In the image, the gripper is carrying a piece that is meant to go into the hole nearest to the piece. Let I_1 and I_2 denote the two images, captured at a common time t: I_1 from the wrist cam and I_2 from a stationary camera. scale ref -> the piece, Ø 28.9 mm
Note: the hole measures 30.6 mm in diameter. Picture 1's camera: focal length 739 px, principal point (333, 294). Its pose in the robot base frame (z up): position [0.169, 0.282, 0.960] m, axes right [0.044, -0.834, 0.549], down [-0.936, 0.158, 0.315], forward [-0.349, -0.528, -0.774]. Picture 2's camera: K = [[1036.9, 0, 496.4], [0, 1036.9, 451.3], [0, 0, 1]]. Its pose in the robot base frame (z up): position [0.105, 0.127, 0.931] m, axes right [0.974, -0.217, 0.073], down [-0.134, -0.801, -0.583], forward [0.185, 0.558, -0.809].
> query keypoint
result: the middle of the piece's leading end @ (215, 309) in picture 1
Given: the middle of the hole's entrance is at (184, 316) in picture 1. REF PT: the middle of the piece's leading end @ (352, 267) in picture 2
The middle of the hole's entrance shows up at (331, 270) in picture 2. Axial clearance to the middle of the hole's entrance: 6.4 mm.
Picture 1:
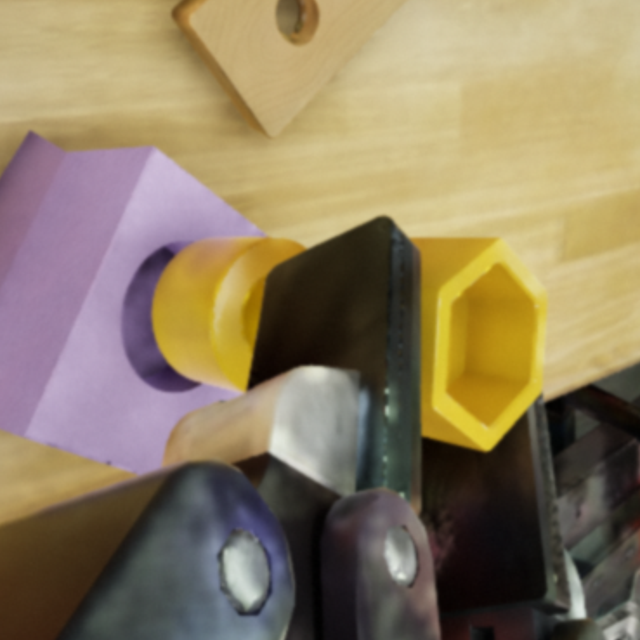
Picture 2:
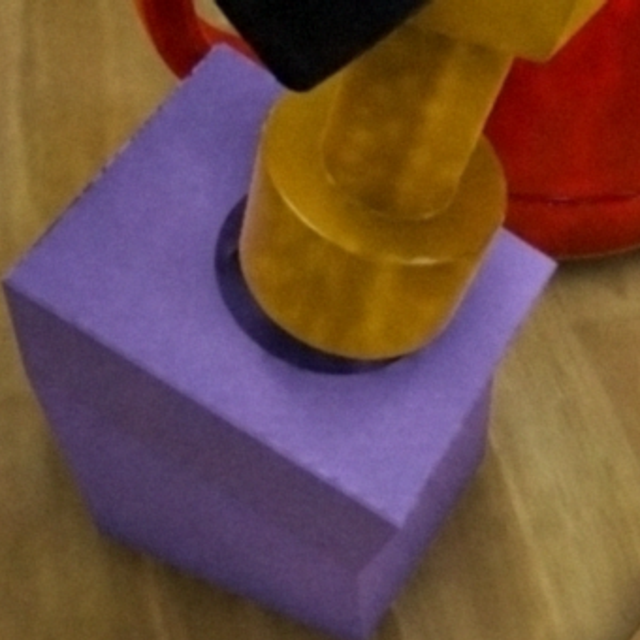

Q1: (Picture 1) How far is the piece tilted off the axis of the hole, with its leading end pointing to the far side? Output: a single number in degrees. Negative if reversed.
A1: 9
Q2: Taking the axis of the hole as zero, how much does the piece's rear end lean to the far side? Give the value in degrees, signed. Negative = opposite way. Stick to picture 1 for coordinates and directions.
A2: -9
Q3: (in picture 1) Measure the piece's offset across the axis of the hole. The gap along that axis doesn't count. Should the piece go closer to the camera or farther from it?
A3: Closer
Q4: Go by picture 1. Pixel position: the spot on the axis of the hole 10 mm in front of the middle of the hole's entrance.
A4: (218, 321)
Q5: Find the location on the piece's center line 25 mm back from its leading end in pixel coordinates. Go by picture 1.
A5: (296, 320)
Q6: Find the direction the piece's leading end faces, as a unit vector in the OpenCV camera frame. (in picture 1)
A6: [-0.68, -0.06, 0.73]
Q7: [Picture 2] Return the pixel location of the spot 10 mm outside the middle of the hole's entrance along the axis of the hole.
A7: (344, 233)
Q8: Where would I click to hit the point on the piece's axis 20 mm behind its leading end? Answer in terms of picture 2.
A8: (390, 160)
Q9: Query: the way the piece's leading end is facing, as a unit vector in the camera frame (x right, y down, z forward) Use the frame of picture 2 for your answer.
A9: [-0.33, 0.45, 0.83]
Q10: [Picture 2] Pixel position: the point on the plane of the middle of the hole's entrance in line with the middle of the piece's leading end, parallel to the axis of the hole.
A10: (343, 289)
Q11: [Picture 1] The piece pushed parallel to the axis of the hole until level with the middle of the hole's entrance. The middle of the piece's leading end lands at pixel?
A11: (193, 307)
